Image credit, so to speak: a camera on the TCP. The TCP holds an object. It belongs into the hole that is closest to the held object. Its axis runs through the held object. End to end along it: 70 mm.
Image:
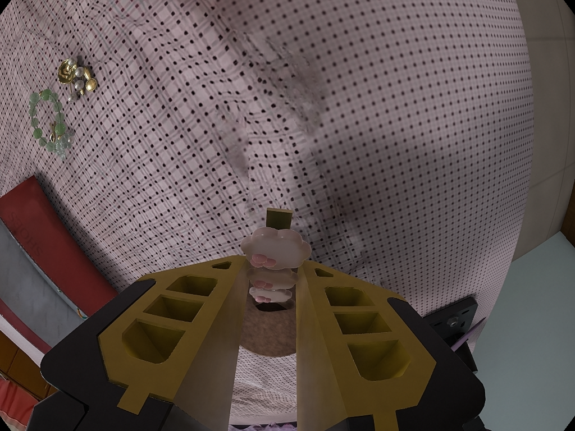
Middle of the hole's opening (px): (273, 302)
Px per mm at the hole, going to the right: 2.0
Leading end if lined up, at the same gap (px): (274, 301)
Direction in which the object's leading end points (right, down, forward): [-0.10, 0.57, 0.82]
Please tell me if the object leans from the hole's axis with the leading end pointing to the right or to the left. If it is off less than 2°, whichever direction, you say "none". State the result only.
none
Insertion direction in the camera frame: [-0.12, 0.50, 0.86]
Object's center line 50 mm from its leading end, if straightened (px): (277, 271)
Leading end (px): (269, 300)
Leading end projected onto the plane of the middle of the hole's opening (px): (269, 301)
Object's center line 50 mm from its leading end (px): (275, 259)
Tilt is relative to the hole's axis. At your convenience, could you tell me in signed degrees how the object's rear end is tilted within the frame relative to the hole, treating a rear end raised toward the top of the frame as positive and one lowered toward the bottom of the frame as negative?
+5°
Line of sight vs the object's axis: 15°
